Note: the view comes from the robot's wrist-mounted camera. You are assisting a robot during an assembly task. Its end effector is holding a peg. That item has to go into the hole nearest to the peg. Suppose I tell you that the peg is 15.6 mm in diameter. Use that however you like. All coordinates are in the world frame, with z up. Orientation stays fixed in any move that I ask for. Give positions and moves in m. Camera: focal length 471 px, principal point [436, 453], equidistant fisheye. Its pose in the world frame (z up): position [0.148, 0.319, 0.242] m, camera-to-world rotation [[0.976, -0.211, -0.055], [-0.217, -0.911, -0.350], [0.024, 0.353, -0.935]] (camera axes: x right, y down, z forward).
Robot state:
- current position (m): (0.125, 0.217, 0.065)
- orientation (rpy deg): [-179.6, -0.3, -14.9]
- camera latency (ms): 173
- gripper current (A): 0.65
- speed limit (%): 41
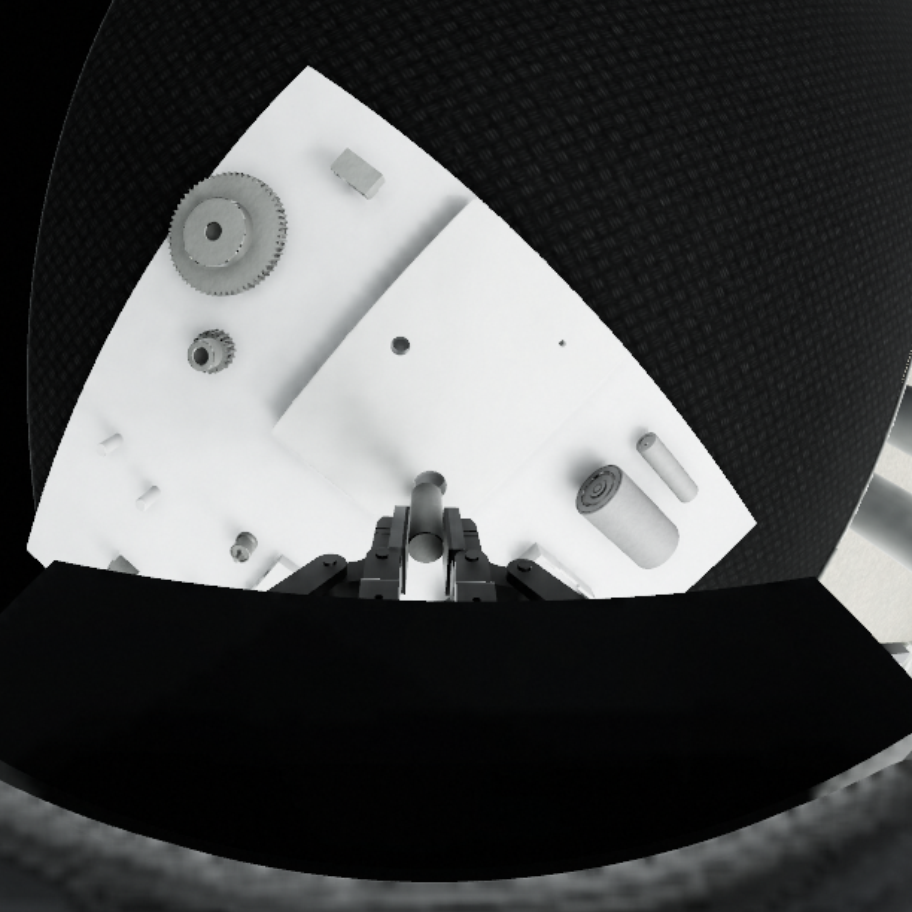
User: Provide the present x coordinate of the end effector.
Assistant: 0.125 m
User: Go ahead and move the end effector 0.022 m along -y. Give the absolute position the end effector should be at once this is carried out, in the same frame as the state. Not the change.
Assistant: (0.125, 0.195, 0.065)
